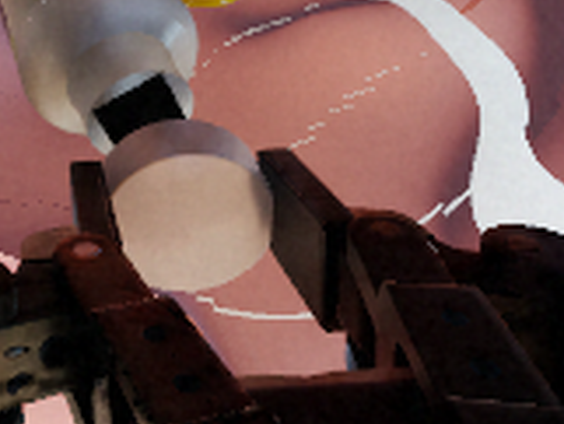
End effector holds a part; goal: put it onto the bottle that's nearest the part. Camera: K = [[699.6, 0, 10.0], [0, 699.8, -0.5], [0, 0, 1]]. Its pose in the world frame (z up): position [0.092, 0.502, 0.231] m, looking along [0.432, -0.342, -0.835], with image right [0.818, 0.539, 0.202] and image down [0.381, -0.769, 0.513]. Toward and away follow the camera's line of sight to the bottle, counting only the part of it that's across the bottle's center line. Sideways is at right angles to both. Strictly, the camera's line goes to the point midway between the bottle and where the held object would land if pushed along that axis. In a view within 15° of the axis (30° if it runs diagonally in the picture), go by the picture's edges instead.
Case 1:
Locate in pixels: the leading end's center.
(176, 188)
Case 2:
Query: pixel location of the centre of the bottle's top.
(140, 116)
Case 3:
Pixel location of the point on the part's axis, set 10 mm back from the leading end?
(185, 217)
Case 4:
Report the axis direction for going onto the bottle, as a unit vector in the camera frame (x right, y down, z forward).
[-0.20, -0.51, 0.83]
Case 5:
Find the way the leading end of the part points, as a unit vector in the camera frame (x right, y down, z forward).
[0.03, -0.39, 0.92]
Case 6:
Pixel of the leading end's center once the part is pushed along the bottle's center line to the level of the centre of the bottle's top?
(137, 116)
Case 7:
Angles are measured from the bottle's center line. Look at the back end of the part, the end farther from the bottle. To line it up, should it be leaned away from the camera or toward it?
Away
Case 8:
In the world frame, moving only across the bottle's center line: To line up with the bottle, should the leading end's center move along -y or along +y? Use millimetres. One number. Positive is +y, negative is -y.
0.3
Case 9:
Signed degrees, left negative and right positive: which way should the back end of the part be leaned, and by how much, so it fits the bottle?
+7.9°
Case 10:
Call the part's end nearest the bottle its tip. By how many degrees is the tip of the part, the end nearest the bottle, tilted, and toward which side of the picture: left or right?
7.9° to the right
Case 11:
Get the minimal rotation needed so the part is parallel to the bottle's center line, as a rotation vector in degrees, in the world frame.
[0, 16, 0]
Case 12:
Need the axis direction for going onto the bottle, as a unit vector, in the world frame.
[0.00, 0.00, -1.00]
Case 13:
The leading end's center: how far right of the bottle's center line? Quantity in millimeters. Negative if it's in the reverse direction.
-0.8
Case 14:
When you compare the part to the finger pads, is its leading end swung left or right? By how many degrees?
right, 1.8°
